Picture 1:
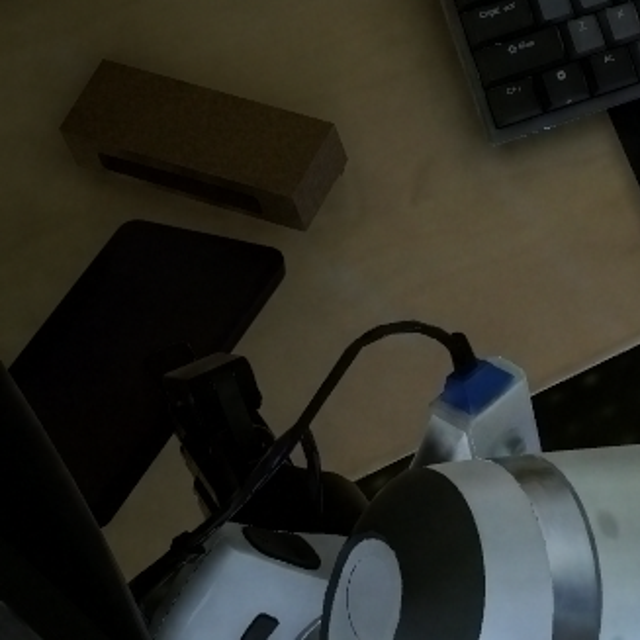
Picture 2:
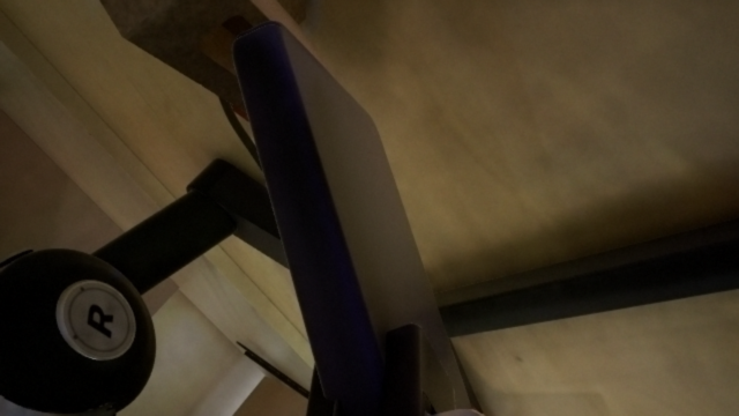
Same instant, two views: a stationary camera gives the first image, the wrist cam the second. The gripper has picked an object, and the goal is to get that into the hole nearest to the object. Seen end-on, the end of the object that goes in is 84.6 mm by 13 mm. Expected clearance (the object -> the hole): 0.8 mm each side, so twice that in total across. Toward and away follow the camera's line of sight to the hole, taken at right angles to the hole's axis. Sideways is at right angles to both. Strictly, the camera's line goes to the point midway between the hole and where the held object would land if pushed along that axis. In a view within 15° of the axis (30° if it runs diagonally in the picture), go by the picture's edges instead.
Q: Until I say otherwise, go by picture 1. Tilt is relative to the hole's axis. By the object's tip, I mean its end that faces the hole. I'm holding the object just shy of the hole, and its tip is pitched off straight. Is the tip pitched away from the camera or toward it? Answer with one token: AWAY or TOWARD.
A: AWAY

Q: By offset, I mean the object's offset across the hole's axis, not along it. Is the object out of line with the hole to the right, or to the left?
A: right

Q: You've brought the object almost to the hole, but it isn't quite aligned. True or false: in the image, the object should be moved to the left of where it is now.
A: True

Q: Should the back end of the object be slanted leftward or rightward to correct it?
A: It should be slanted rightward.

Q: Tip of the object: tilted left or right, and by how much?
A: Right by 5°
